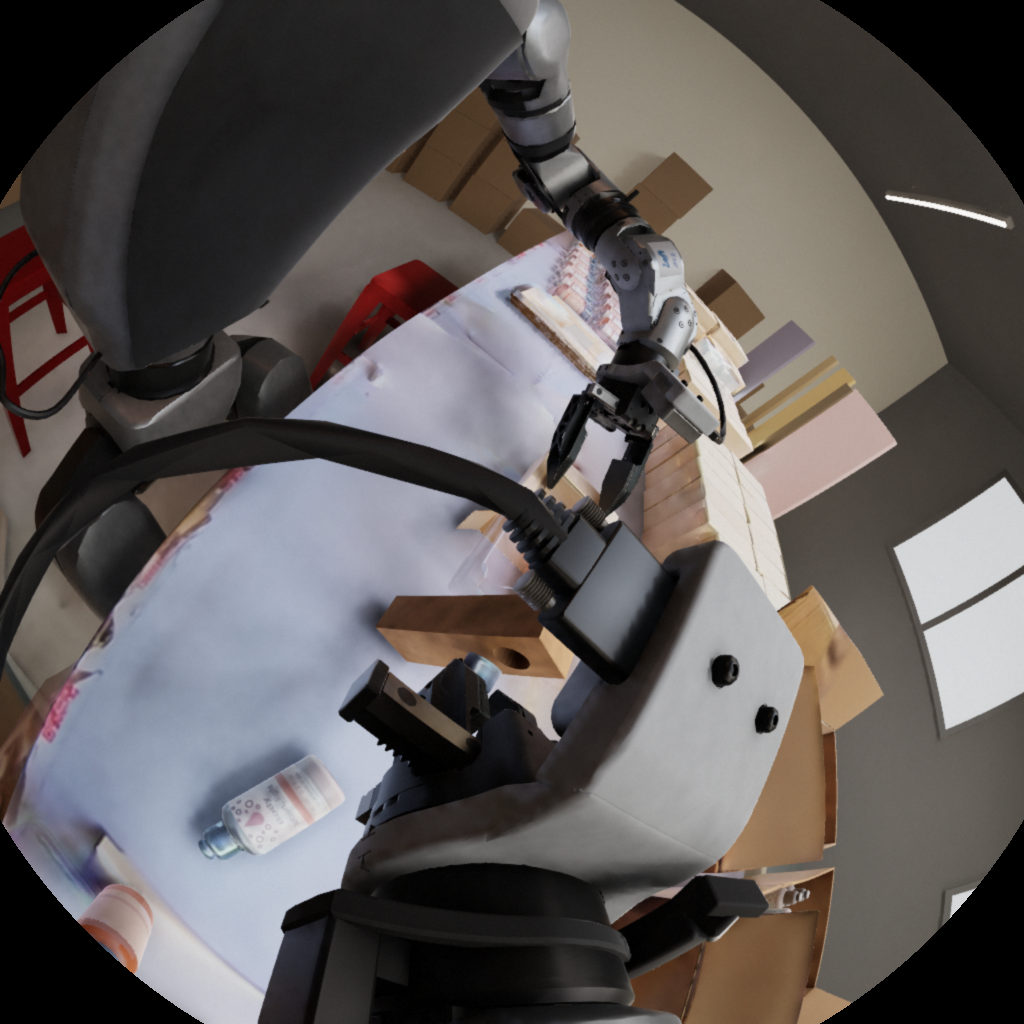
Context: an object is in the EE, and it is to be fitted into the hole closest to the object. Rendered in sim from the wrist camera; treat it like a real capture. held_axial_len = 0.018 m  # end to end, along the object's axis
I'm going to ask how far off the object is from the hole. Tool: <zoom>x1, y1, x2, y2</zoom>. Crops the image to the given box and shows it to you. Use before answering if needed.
<zoom>420, 560, 560, 700</zoom>
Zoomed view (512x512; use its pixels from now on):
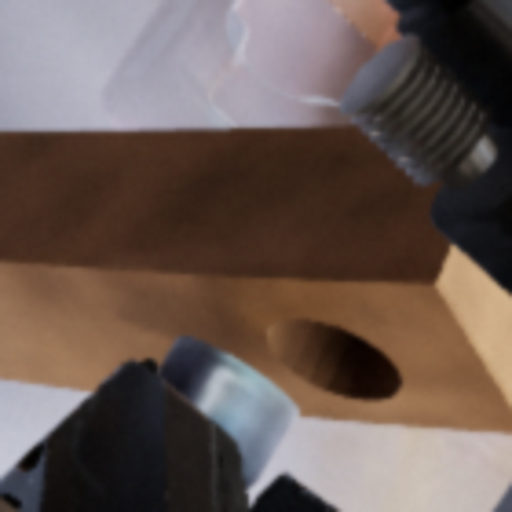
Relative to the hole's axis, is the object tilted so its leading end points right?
yes
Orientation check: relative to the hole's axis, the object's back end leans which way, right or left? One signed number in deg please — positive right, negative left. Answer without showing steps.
-6
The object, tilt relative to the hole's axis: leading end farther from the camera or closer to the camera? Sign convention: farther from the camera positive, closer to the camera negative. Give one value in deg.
-13
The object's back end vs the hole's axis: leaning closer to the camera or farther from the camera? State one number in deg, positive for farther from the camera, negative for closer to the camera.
13
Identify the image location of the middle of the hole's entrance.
(333, 361)
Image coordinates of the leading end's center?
(238, 375)
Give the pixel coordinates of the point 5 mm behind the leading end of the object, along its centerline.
(217, 409)
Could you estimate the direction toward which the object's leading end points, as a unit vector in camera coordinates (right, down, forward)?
[0.49, -0.70, 0.52]
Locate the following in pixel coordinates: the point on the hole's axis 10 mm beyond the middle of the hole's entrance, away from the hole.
(304, 427)
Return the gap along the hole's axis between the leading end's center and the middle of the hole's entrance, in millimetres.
7.0
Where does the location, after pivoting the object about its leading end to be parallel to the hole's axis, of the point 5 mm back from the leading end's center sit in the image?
(222, 409)
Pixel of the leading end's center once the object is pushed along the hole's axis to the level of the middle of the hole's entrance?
(259, 330)
